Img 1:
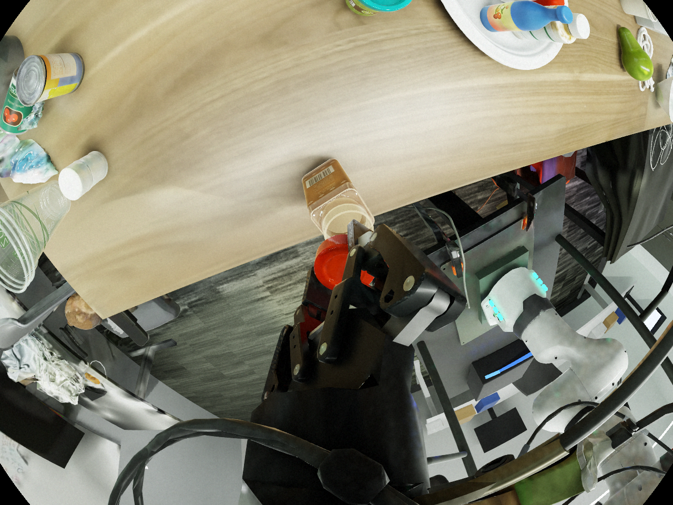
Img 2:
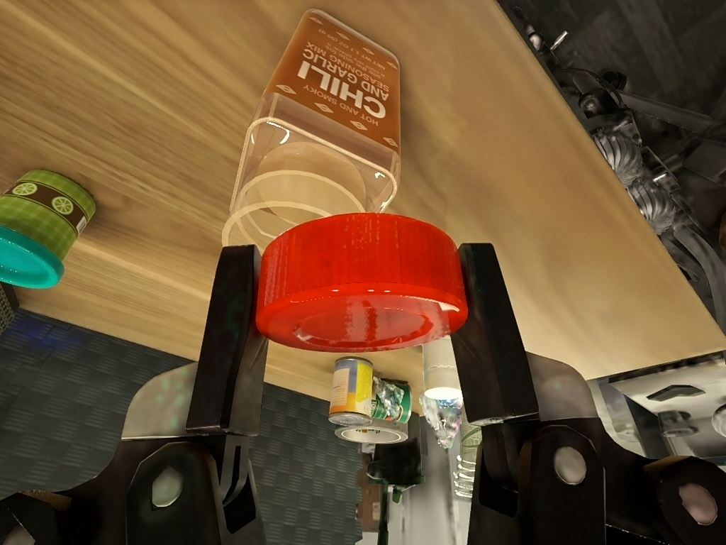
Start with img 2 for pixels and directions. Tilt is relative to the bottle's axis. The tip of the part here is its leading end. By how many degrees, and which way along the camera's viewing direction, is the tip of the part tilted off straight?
11° toward the camera
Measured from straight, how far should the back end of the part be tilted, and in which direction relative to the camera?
11°, toward the camera
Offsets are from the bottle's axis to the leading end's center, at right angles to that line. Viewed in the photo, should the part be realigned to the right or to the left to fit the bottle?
Left
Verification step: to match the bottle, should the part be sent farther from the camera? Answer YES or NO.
YES
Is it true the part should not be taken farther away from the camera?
No
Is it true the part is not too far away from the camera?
Yes
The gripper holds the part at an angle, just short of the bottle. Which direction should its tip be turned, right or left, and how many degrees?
Right, 8 degrees
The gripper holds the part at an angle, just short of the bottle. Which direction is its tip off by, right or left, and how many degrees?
Left, 8 degrees
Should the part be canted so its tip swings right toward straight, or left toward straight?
Right
